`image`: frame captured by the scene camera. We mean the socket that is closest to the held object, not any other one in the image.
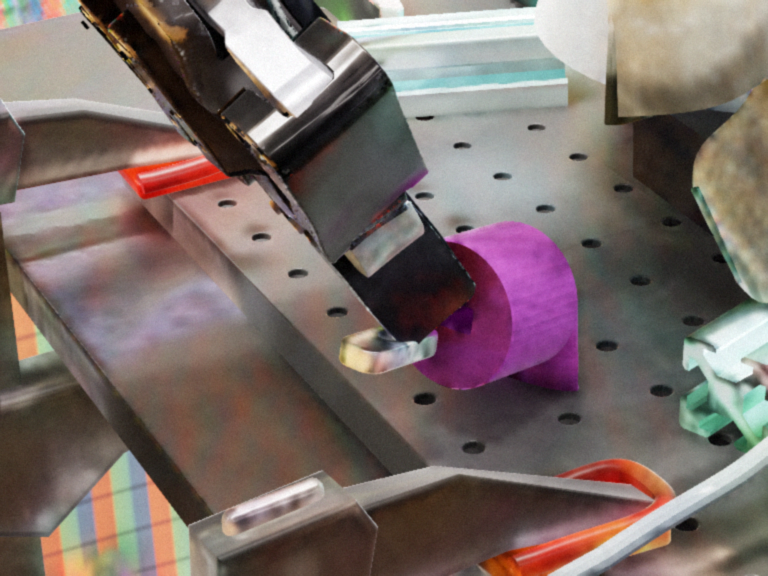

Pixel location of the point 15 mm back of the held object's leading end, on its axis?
(383, 348)
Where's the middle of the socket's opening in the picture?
(450, 315)
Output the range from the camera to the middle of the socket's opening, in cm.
51.3 cm
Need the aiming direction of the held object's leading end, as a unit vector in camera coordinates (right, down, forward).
[0.62, -0.18, 0.76]
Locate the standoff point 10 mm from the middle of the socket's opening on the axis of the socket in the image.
(424, 323)
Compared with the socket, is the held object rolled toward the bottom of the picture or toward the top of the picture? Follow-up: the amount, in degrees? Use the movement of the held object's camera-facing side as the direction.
Down, 2°
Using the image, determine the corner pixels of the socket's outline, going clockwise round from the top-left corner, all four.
(430, 294), (473, 309), (470, 335), (427, 320)
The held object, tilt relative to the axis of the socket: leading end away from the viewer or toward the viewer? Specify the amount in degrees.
0°
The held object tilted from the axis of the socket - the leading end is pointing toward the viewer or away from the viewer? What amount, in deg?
0°
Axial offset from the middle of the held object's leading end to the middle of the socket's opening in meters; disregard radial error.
0.011 m
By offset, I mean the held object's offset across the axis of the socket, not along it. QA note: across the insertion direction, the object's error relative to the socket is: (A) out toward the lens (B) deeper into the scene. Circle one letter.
B
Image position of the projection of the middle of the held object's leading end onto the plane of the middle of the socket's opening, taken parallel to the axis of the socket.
(451, 326)
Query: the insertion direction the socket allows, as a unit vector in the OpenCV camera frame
[0.61, -0.18, 0.77]
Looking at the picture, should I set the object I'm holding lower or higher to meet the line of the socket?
higher
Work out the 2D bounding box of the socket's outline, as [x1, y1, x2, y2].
[427, 294, 473, 335]
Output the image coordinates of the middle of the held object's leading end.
(423, 335)
